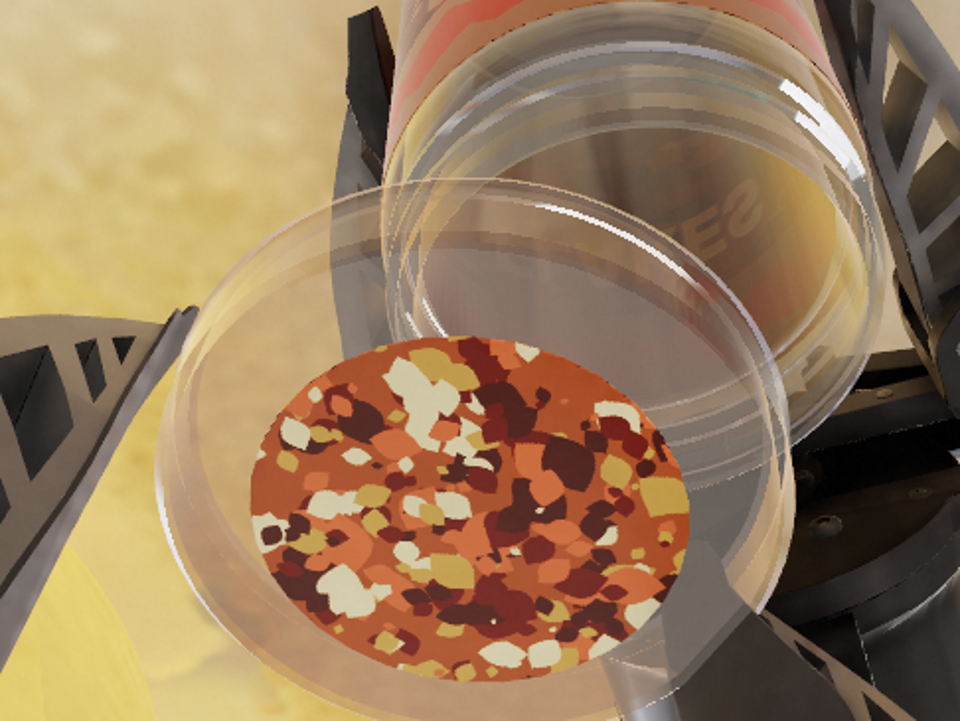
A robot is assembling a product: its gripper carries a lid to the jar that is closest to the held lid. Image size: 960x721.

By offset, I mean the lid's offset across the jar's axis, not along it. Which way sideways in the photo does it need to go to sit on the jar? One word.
right
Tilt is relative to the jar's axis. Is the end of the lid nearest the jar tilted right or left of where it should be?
right
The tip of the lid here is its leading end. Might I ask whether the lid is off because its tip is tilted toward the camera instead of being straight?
No
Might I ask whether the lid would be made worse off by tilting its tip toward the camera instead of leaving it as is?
No
